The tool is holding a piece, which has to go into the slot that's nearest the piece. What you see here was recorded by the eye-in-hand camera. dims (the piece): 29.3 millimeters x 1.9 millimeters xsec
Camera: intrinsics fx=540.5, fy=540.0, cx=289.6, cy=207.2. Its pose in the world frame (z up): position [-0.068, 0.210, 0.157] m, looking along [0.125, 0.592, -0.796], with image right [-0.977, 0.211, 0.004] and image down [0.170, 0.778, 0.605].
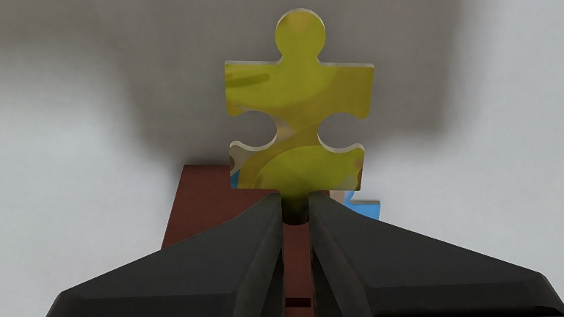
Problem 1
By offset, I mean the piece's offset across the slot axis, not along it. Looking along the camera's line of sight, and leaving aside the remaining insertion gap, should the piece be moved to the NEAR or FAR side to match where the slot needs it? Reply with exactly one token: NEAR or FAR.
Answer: NEAR
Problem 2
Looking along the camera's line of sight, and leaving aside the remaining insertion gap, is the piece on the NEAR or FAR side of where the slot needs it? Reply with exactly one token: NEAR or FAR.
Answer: FAR
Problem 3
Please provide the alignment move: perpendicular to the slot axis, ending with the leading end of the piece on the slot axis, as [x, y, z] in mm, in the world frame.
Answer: [10.5, -2.4, 7.2]
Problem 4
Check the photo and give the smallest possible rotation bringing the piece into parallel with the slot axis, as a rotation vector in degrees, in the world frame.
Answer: [-1, 0, 0]
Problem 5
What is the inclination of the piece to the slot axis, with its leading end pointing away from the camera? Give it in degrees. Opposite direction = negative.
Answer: -1
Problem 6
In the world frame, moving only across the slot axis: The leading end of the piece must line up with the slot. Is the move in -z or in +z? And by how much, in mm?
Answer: +z, 7.2 mm
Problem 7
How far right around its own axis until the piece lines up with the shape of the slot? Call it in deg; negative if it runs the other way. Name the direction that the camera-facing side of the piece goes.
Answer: +1
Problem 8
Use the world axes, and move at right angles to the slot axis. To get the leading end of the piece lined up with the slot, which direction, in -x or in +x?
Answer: +x
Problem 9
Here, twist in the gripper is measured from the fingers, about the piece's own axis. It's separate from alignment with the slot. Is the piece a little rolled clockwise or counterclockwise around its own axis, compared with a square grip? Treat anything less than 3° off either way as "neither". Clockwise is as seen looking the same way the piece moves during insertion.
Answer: neither
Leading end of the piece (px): [294, 223]
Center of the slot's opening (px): [250, 302]
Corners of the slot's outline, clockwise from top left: [189, 297], [310, 297], [311, 307], [188, 306]
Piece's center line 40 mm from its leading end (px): [299, 61]
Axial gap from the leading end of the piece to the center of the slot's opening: 19.7 mm
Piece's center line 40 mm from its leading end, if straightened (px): [298, 63]
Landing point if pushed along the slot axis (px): [293, 281]
